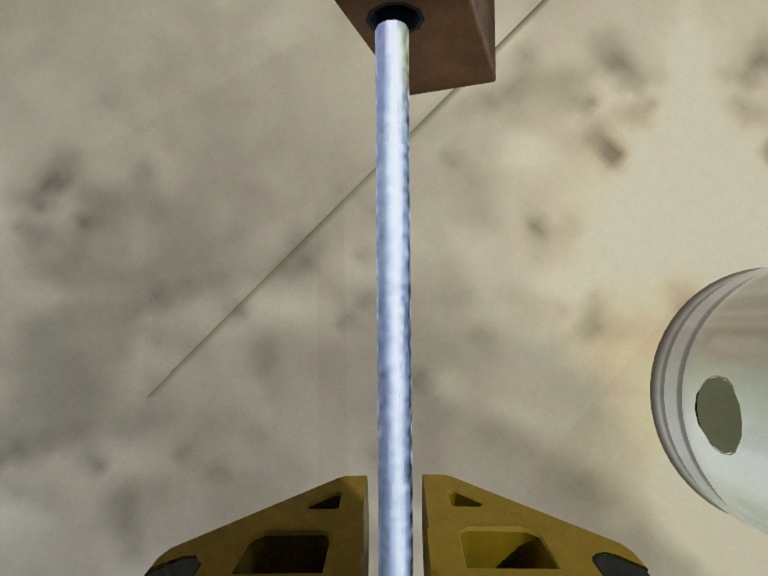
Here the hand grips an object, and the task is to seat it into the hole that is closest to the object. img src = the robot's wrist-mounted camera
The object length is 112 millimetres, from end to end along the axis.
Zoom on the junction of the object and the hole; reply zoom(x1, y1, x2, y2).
zoom(280, 0, 520, 240)
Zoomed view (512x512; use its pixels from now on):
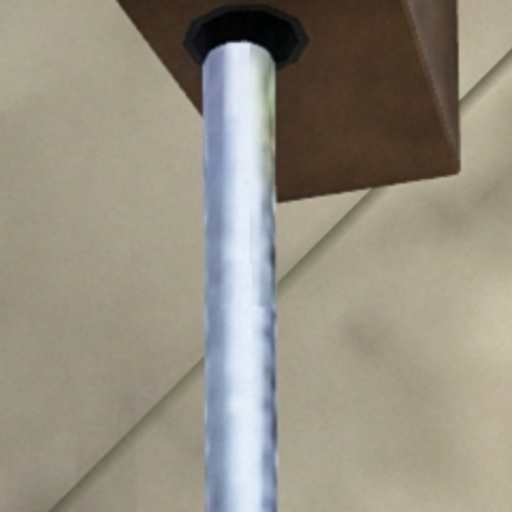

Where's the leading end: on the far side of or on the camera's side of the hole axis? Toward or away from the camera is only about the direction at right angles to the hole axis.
Camera's side

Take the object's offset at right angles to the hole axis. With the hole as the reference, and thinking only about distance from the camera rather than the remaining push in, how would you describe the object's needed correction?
Further from the camera

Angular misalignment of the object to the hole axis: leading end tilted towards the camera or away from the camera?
Towards

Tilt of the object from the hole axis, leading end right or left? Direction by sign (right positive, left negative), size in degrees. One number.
-0.3

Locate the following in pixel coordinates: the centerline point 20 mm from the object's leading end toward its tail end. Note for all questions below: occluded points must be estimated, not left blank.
(240, 286)

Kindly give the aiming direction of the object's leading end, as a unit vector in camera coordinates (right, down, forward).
[-0.01, -1.00, 0.04]

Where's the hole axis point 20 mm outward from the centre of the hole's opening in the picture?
(246, 263)

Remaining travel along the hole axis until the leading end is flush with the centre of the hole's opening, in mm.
2 mm

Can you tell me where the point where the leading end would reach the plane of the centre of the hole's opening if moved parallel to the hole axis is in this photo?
(238, 32)
